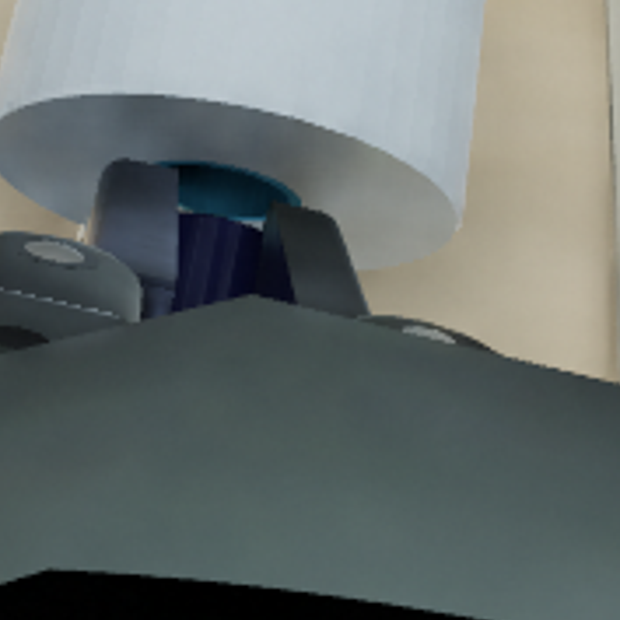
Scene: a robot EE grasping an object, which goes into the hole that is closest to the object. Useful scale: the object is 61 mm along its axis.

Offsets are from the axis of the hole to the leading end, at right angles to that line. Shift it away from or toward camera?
Away
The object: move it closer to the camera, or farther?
Farther
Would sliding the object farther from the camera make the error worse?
No
